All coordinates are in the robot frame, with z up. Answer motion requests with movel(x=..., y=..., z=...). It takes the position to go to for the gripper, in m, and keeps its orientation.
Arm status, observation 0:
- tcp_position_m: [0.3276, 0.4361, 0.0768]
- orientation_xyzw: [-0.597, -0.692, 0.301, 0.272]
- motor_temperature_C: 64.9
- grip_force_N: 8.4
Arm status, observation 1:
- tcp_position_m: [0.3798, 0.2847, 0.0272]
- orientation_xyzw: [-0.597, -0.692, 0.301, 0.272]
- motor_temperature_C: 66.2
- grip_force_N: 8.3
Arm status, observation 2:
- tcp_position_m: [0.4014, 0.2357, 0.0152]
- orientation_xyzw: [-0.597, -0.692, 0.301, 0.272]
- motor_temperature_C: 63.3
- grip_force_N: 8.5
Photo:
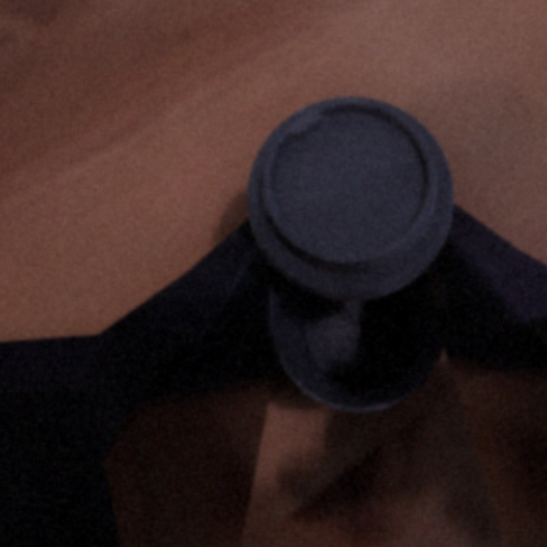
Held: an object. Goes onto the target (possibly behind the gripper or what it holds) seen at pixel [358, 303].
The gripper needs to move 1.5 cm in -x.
movel(x=0.3864, y=0.2357, z=0.0152)
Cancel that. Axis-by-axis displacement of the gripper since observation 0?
[0.0738, -0.2004, -0.0616]
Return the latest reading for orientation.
[-0.597, -0.692, 0.301, 0.272]
